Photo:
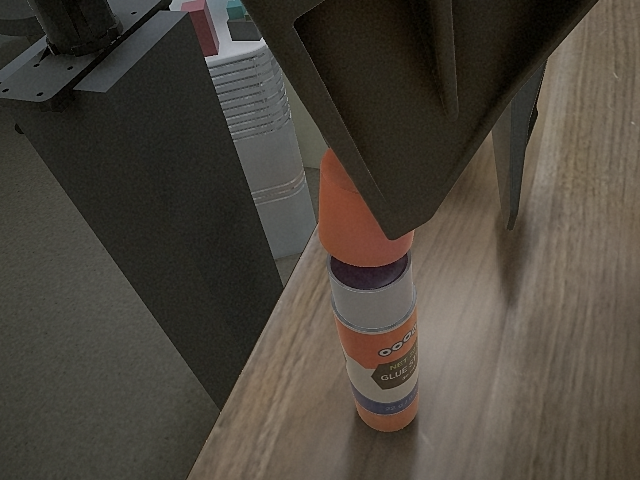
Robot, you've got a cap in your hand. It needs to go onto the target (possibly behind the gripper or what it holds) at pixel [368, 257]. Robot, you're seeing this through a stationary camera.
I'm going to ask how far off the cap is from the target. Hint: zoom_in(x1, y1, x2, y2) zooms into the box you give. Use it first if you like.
zoom_in(280, 140, 460, 320)
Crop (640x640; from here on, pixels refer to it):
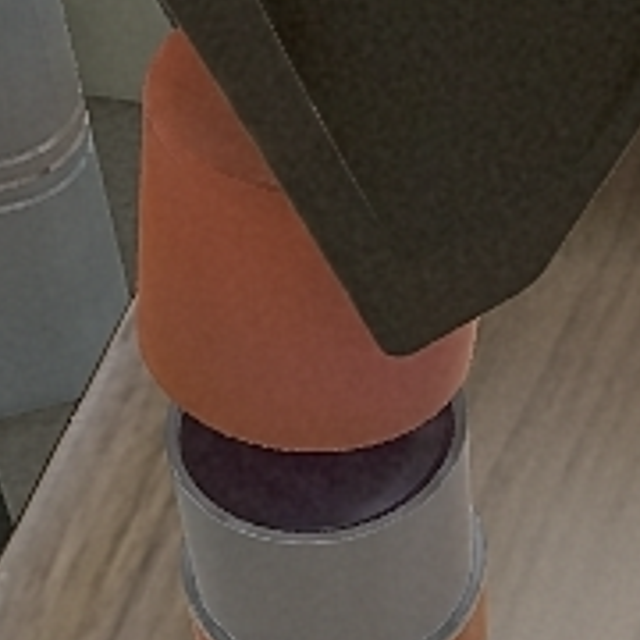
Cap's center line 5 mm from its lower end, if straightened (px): (298, 286)
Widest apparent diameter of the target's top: 305 px
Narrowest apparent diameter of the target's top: 235 px
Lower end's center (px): (303, 328)
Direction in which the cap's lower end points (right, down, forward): [-0.01, 0.71, 0.71]
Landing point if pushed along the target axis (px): (309, 369)
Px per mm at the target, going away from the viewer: 9.6
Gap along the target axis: 5 mm
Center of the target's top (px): (314, 418)
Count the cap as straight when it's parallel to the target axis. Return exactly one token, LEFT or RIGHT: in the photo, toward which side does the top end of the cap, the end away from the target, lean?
RIGHT
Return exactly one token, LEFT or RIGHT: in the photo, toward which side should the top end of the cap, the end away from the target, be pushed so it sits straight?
LEFT
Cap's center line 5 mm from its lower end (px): (308, 283)
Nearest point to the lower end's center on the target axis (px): (308, 377)
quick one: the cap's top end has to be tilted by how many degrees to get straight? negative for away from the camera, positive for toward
+3°
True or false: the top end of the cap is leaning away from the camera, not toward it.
True
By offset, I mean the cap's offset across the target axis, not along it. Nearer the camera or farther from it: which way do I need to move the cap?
Nearer the camera.
